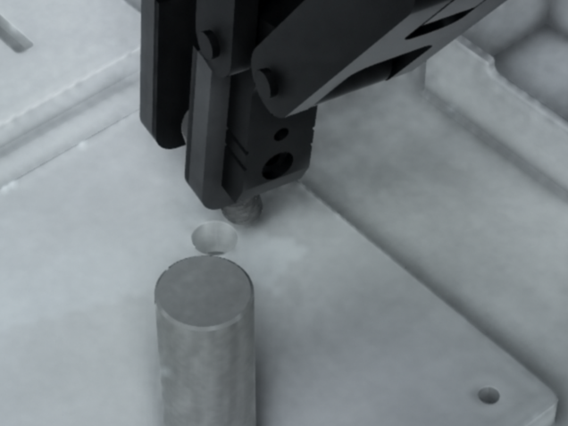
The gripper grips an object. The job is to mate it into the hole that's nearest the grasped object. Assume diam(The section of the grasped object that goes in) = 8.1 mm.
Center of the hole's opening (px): (214, 237)
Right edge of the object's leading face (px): (262, 205)
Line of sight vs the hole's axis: 42 degrees
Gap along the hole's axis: 2.2 mm
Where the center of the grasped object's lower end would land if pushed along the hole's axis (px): (242, 216)
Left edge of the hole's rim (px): (192, 238)
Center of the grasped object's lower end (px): (242, 208)
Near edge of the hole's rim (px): (214, 254)

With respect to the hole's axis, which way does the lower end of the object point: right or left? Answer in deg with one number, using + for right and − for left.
10

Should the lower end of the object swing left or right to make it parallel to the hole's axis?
Left

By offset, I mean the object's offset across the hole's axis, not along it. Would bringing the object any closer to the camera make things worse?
No

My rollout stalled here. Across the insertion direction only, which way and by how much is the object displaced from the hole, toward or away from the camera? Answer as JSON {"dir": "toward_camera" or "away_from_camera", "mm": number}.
{"dir": "away_from_camera", "mm": 5.6}

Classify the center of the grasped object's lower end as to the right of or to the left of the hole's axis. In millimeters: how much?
Right, 5.7 mm

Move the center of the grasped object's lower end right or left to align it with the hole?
Left

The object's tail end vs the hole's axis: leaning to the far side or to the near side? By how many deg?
Near side, 7 degrees

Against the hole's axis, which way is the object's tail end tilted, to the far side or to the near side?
Near side
